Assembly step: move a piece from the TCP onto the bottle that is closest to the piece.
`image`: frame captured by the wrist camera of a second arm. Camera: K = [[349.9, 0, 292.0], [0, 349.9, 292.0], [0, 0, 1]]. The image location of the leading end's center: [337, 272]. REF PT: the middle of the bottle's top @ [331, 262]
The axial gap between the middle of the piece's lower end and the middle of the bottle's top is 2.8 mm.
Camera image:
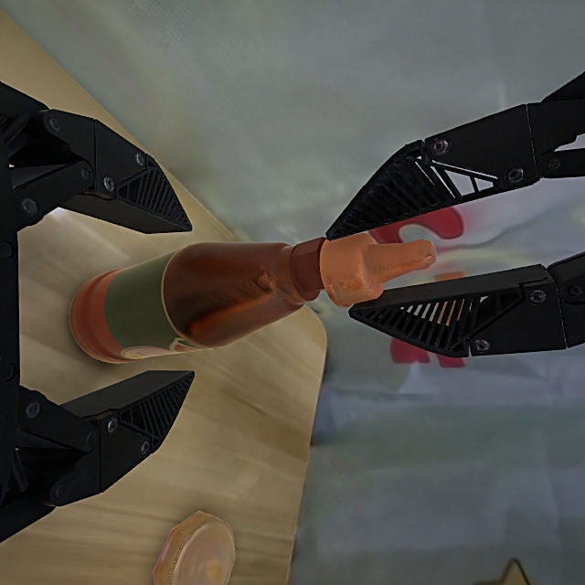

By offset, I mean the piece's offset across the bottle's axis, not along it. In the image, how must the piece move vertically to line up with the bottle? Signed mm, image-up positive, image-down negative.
+5 mm
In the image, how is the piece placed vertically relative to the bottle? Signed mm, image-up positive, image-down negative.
-5 mm
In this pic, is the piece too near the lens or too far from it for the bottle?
Too near
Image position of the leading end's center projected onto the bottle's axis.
[336, 261]
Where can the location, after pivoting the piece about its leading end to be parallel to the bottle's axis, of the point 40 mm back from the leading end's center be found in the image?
[427, 252]
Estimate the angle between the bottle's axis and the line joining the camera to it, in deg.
62.3°
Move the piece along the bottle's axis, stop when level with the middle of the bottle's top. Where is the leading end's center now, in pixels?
[331, 274]
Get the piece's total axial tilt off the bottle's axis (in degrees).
1.7°
